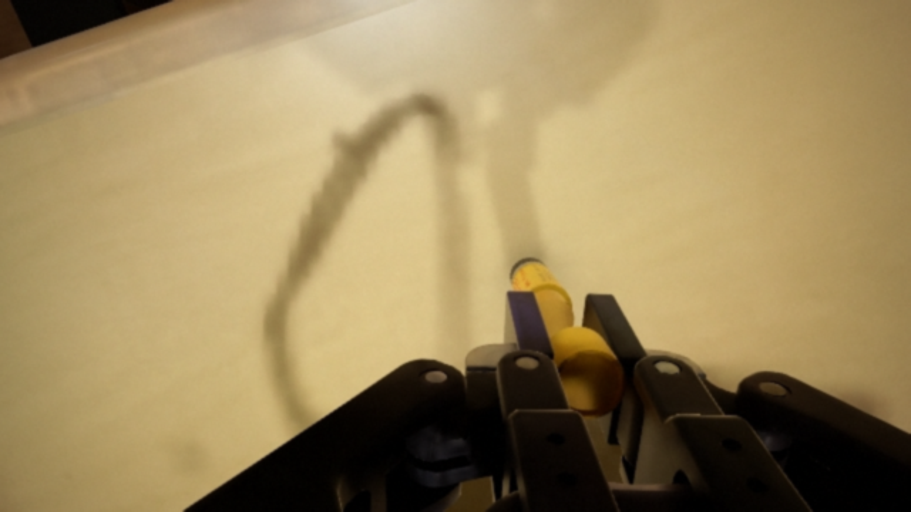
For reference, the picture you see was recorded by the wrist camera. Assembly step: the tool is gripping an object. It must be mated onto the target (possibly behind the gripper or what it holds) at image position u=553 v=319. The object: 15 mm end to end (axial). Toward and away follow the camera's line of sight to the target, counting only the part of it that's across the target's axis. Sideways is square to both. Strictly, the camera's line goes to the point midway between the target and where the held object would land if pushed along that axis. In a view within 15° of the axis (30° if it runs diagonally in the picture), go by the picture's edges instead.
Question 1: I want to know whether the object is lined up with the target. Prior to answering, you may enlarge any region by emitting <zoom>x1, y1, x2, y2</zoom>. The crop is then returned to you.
<zoom>500, 280, 650, 430</zoom>
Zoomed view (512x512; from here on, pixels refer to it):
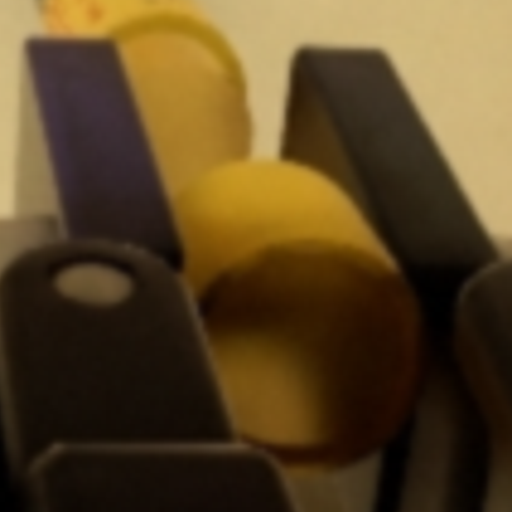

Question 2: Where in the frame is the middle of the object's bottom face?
(257, 266)

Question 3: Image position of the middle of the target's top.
(181, 135)

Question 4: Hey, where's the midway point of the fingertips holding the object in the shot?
(190, 158)

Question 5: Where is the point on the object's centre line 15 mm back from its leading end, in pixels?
(304, 359)

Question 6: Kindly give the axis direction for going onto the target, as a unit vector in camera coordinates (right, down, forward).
[0.02, -0.15, 0.99]

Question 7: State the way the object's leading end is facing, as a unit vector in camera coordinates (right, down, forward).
[0.00, -0.21, 0.98]

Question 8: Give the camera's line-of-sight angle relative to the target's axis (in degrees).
16°

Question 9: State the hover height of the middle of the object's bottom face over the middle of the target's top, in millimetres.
28.7 mm

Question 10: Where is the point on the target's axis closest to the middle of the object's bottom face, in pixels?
(239, 241)

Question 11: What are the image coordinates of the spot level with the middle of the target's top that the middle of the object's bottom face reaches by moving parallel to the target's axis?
(196, 156)

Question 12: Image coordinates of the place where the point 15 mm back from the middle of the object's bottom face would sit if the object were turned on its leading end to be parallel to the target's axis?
(299, 344)

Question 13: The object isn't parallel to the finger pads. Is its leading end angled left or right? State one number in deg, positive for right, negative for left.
0

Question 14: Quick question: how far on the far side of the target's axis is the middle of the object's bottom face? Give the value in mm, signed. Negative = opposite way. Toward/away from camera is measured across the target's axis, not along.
+2.1

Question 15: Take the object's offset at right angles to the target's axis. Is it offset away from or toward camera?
Away

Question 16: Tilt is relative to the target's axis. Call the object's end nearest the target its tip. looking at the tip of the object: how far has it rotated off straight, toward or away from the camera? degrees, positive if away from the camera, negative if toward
-4°

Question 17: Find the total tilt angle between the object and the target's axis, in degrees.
4°
